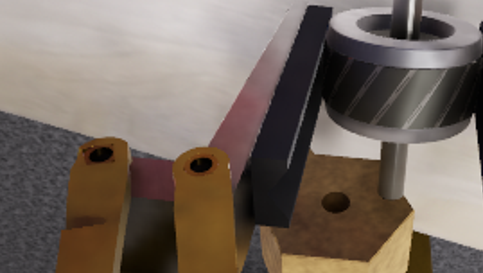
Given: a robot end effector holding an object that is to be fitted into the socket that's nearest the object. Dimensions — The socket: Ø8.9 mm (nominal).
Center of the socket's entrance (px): (335, 202)
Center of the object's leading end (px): (390, 194)
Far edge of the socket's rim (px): (336, 191)
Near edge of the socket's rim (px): (334, 213)
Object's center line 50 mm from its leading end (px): (404, 40)
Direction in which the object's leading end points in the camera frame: [-0.07, 0.94, 0.34]
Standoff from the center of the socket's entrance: 3.8 mm
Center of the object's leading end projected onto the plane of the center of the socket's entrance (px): (389, 202)
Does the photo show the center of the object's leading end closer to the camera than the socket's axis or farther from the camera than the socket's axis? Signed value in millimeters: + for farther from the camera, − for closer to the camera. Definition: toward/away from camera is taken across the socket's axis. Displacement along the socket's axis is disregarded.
1.0
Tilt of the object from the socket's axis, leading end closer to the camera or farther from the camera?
Closer
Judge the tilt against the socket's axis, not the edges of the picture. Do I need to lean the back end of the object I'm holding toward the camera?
Yes.
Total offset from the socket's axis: 16.9 mm
